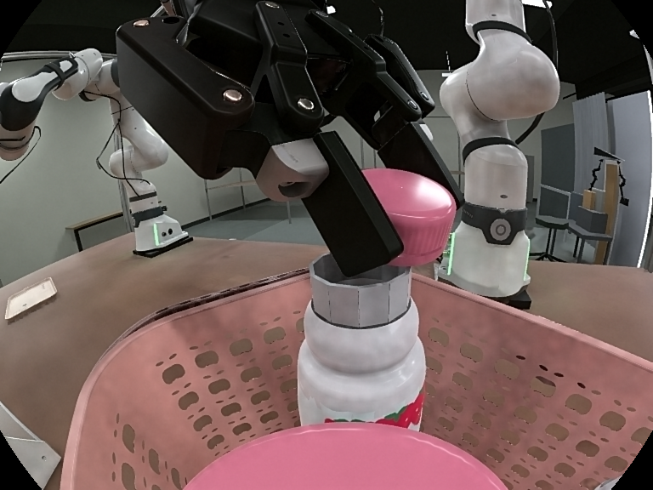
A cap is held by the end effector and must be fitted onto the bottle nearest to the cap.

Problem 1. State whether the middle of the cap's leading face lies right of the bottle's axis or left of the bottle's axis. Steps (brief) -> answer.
Lower end at (392, 229), bottle at (360, 263)
Gap along the axis ≈ 8.6 mm
Pushed straight on, it lands at (391, 251)
Its miss has a component of 31.7 px right
Scale that way ≈ 2.86 px/mm
Offset = 31.7 / 2.86 = 11.1 mm
Final answer: Right
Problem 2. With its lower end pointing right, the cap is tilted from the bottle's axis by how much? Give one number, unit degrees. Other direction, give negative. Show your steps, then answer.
Lower end at (392, 229)
10 mm back along its center line: (396, 204)
If it were straight, that would be at (391, 201)
The difference has a component of 4.1 px right
At about 2.89 px/mm, that's 4.1 / 2.89 = 1.4 mm
Its back end leans asin(1.4 / 10) = 8° that way, so its lower end points left
Final answer: -8
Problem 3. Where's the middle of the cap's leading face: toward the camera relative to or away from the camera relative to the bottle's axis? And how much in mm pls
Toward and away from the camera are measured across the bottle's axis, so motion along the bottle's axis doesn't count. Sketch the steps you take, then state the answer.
Lower end at (392, 229), bottle at (360, 263)
Gap along the axis ≈ 8.6 mm
Pushed straight on, it lands at (391, 251)
Its miss has a component of 11.3 px away from the camera
Scale that way ≈ 1.05 px/mm
Offset = 11.3 / 1.05 = 10.8 mm
Final answer: Away, 10.8 mm
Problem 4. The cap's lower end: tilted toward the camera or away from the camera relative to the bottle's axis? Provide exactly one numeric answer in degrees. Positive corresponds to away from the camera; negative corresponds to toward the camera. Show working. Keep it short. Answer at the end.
If it were straight, the cap would be seen about 75° from end-on
It's seen about 58° from end-on
Its back end leans 75 - 58 = 17° toward the camera, so its lower end points away from the camera
Final answer: +17
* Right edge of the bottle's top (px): (412, 262)
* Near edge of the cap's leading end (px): (392, 265)
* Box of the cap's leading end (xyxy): [336, 203, 445, 266]
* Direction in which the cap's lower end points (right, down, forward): [-0.02, 0.80, 0.60]
